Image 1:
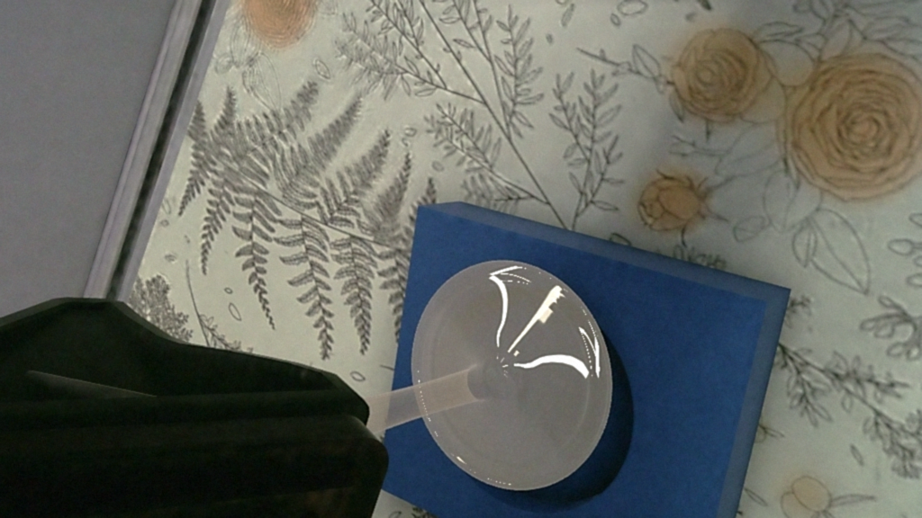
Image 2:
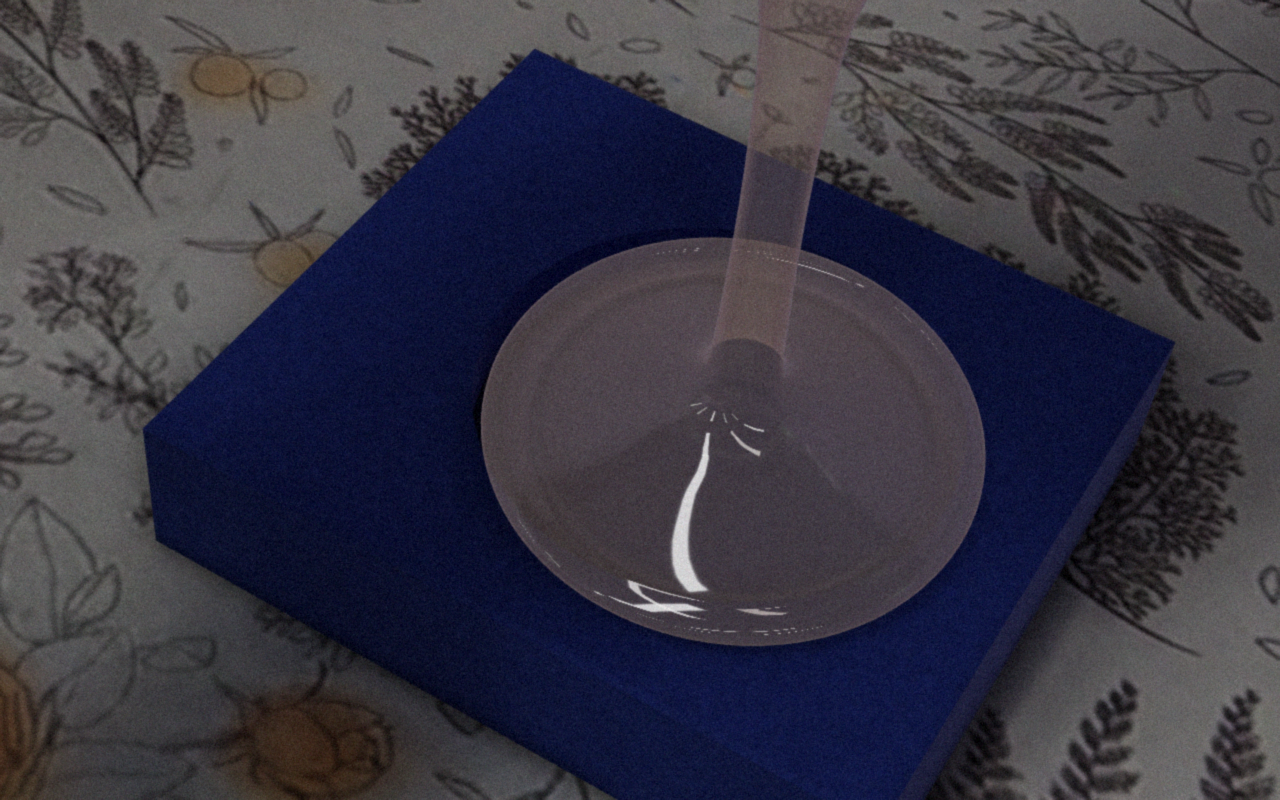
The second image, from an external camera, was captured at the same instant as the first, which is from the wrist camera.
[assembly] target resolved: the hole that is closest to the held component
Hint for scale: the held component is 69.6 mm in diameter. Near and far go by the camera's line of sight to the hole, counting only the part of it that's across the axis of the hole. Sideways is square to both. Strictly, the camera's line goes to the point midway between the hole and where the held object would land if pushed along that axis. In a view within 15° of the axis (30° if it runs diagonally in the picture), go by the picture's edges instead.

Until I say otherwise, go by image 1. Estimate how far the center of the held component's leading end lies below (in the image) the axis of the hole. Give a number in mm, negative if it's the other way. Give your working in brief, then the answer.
Leading end at (508, 374), hole at (525, 400)
Gap along the axis ≈ 3.5 mm
Pushed straight in, it lands at (513, 372)
Its miss has a component of 30.7 px up in the image
Scale that way ≈ 3.29 px/mm
Offset = 30.7 / 3.29 = 9.3 mm
Answer: -9.3
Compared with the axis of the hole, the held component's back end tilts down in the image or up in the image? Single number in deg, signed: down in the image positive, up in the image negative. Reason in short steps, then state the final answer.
Leading end at (508, 374)
50 mm back along its center line: (410, 403)
If it were straight, that would be at (411, 415)
The difference has a component of 11.0 px up in the image
At about 3.87 px/mm, that's 11.0 / 3.87 = 2.8 mm
Its back end leans asin(2.8 / 50) = 3° that way, so its leading end points down in the image
Answer: -3
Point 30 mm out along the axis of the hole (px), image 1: (473, 425)
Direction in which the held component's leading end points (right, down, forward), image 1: [0.55, -0.05, 0.83]
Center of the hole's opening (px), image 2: (720, 401)
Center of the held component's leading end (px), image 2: (733, 435)
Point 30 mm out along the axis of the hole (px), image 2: (746, 251)
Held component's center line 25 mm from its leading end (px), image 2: (753, 318)
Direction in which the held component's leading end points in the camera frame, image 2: [-0.07, 0.62, 0.78]
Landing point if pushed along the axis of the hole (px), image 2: (730, 451)
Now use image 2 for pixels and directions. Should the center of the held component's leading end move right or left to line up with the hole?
Left
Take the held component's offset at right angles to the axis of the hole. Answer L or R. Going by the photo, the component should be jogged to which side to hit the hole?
L
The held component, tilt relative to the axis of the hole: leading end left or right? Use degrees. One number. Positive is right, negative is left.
0
